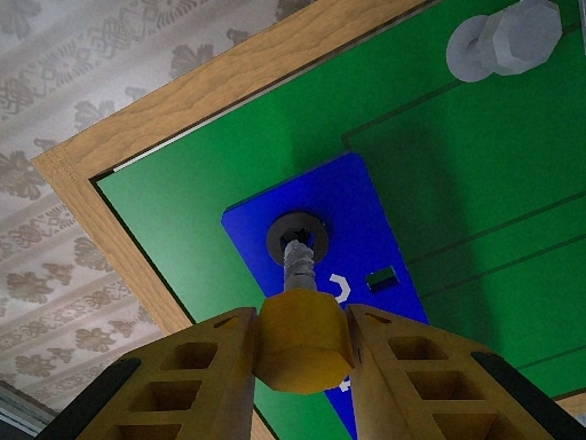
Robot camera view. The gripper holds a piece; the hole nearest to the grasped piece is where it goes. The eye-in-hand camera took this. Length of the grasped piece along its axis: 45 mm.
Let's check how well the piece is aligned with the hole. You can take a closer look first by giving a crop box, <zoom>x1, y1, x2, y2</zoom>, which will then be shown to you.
<zoom>220, 170, 380, 330</zoom>
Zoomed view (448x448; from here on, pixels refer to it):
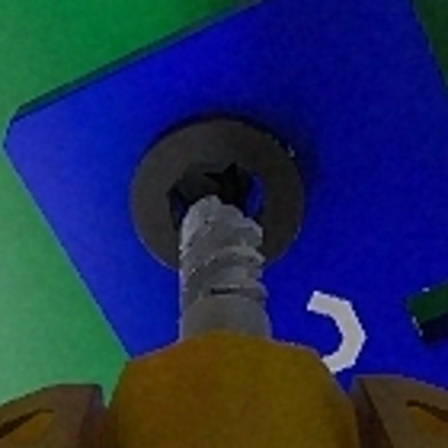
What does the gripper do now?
Swing the piece's rear end 17.1° toward the viewer, pivoting on its leading end. Then slide it straight in.
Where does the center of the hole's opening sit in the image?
x=217, y=204
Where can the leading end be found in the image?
x=220, y=219
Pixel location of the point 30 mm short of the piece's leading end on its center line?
x=227, y=421
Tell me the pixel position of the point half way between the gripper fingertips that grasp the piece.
x=231, y=417
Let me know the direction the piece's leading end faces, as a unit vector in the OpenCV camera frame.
[-0.01, -0.62, 0.79]
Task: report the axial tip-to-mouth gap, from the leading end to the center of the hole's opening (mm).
5.6 mm
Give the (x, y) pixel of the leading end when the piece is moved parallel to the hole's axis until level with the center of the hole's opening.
x=219, y=201
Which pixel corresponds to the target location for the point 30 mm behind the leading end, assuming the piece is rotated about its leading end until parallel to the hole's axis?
x=226, y=356
